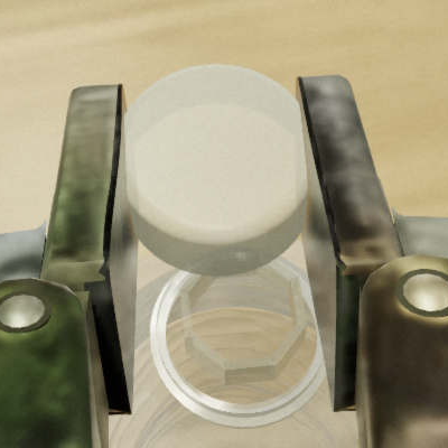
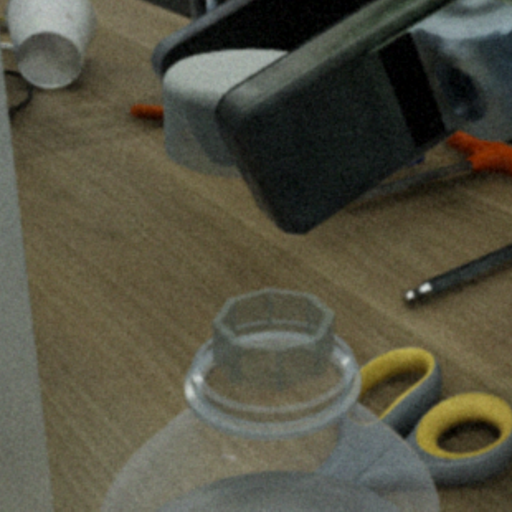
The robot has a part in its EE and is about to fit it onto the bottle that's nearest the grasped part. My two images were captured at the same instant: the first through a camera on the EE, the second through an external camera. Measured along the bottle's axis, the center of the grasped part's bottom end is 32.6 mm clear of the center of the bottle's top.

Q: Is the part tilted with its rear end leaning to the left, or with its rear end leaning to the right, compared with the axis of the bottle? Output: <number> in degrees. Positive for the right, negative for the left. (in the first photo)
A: -1
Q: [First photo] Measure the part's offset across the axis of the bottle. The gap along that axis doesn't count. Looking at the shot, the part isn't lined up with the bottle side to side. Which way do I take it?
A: Right
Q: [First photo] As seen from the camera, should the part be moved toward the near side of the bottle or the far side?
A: near
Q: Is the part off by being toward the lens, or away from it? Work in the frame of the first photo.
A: Away from the lens, 5 mm.
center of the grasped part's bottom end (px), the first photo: (216, 185)
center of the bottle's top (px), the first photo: (242, 306)
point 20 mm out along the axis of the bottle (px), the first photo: (243, 256)
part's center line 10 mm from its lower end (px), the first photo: (215, 148)
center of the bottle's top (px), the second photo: (274, 317)
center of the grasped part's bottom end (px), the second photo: (254, 144)
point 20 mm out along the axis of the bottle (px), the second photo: (275, 208)
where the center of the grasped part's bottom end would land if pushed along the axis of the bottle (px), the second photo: (254, 333)
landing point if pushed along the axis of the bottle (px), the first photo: (219, 277)
